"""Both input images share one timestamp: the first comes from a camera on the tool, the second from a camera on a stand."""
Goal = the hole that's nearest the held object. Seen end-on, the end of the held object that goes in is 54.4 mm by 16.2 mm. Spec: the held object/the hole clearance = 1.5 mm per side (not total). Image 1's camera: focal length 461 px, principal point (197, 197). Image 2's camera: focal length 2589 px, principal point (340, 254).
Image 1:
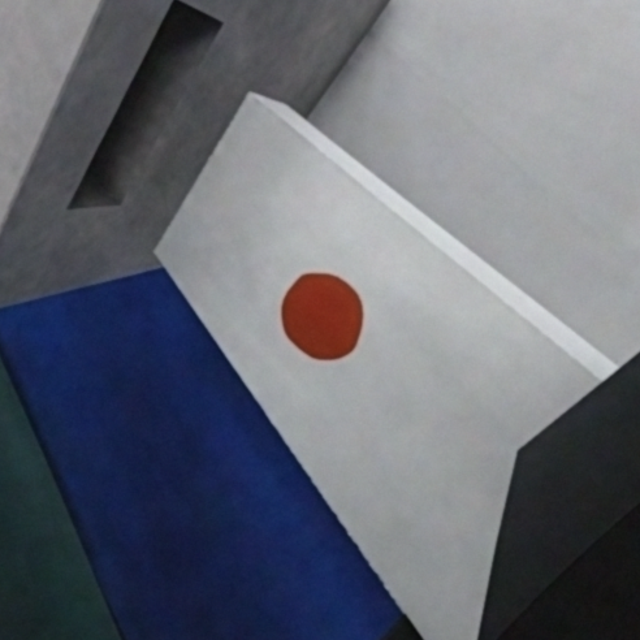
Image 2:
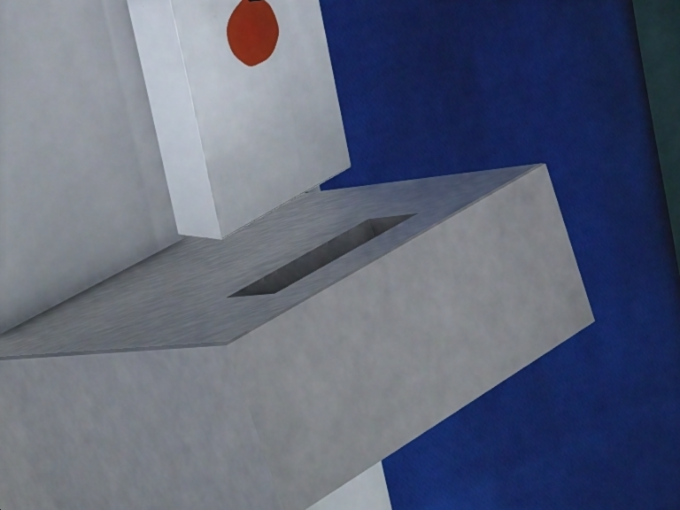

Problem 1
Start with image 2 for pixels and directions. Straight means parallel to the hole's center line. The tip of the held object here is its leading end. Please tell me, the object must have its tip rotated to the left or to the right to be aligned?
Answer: To the right.
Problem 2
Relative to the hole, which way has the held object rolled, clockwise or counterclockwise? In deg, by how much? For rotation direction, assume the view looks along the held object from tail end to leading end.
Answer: counterclockwise, 2°
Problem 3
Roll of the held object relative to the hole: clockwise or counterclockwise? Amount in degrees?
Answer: counterclockwise, 2°
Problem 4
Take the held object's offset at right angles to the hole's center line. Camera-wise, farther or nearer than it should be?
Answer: Farther
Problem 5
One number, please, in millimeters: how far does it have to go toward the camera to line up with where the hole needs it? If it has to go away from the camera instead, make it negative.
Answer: +24 mm
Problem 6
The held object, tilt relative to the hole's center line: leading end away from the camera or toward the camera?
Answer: away
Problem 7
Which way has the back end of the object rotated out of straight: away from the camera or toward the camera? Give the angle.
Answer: Toward the camera, 8°
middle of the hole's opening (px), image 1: (142, 118)
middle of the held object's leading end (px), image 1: (216, 180)
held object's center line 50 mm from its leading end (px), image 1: (341, 315)
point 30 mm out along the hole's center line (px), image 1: (223, 195)
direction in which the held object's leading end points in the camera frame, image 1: [-0.53, -0.62, 0.57]
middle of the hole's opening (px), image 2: (323, 254)
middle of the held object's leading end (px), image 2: (266, 200)
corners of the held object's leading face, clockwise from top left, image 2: (178, 234), (308, 162), (351, 166), (221, 240)
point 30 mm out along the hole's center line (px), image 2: (287, 148)
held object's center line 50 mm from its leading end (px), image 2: (230, 25)
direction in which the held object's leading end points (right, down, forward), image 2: [0.18, 0.92, 0.34]
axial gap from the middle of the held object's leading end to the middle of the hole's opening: 15 mm
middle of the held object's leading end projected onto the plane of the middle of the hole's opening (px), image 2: (283, 249)
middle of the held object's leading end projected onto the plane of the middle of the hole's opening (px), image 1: (184, 150)
